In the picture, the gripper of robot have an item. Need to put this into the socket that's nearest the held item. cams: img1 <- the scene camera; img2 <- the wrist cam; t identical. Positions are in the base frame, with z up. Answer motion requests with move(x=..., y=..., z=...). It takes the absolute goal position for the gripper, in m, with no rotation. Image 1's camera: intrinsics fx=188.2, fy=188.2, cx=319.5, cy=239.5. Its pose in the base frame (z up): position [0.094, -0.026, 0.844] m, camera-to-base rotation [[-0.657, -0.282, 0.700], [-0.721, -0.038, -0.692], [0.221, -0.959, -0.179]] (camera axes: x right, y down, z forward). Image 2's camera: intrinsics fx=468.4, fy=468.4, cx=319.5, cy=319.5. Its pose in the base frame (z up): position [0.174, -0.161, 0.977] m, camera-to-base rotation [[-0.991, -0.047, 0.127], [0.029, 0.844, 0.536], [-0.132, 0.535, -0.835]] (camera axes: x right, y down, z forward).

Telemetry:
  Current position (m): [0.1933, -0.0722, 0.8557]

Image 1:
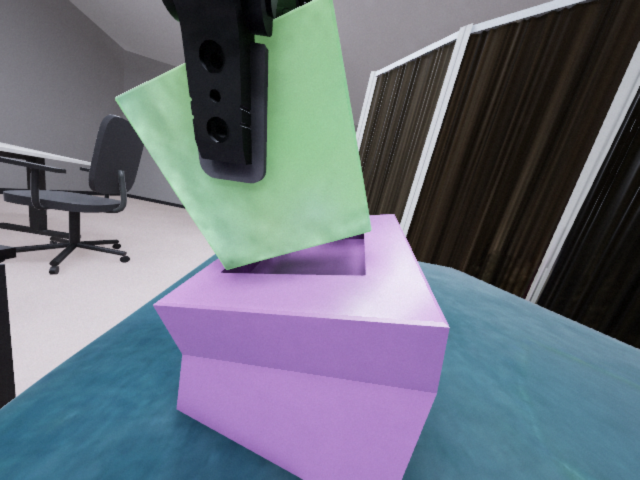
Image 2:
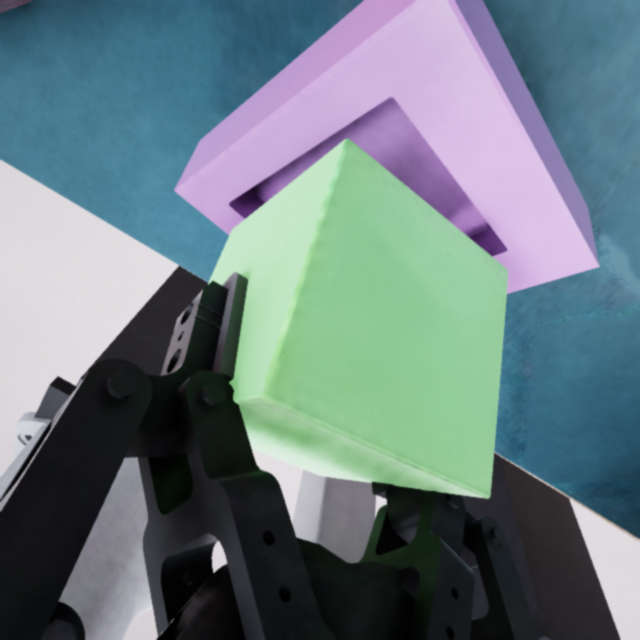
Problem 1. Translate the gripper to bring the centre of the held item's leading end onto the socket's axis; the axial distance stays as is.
move(x=0.1928, y=-0.0721, z=0.8557)
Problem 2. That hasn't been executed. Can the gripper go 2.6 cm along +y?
move(x=0.1933, y=-0.0462, z=0.8557)
